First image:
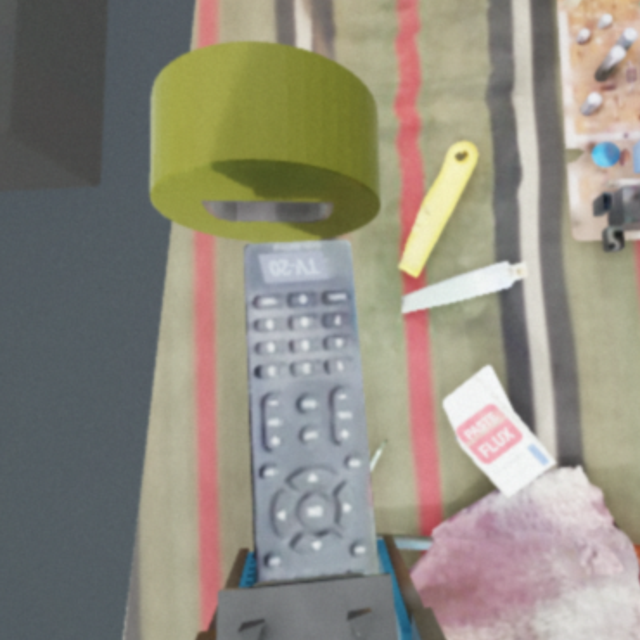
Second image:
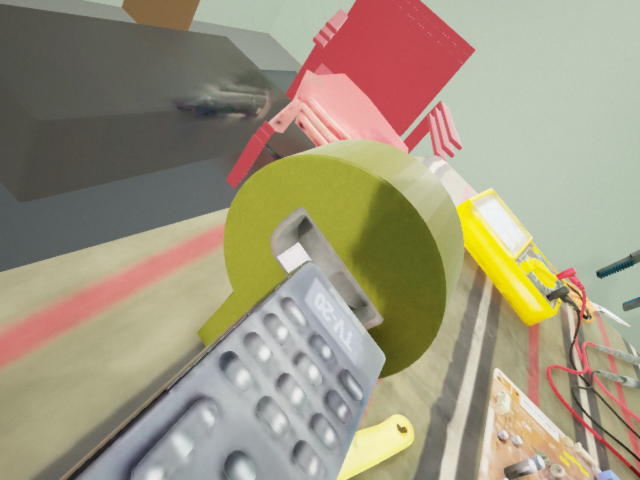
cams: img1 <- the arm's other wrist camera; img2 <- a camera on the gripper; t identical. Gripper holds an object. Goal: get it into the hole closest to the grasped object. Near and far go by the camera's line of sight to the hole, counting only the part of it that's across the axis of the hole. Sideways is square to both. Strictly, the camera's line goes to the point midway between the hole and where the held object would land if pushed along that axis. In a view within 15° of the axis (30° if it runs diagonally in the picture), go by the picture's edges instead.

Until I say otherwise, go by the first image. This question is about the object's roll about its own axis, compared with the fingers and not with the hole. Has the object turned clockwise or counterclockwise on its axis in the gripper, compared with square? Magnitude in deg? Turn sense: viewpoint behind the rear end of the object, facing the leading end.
clockwise, 1°
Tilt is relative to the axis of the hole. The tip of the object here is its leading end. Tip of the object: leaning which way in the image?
Left
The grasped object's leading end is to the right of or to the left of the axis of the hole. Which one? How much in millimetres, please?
right, 11.4 mm
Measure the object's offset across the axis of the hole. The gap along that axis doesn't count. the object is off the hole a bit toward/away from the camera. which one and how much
toward, 7.3 mm
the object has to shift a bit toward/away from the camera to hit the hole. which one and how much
away, 7.3 mm
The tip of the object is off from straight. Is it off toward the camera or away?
away
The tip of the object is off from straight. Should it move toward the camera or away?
toward
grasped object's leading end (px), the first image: (297, 248)
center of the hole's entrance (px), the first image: (270, 212)
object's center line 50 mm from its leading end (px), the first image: (305, 367)
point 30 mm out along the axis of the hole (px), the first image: (271, 280)
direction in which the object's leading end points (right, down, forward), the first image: [-0.07, -0.99, 0.11]
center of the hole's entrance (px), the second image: (319, 277)
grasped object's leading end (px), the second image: (330, 318)
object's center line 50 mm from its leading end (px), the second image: (253, 428)
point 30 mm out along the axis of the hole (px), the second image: (279, 316)
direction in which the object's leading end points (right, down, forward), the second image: [0.39, -0.36, 0.85]
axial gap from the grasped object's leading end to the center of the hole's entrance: 17.6 mm
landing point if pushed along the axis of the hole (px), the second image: (349, 295)
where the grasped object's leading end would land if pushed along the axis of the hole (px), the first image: (297, 207)
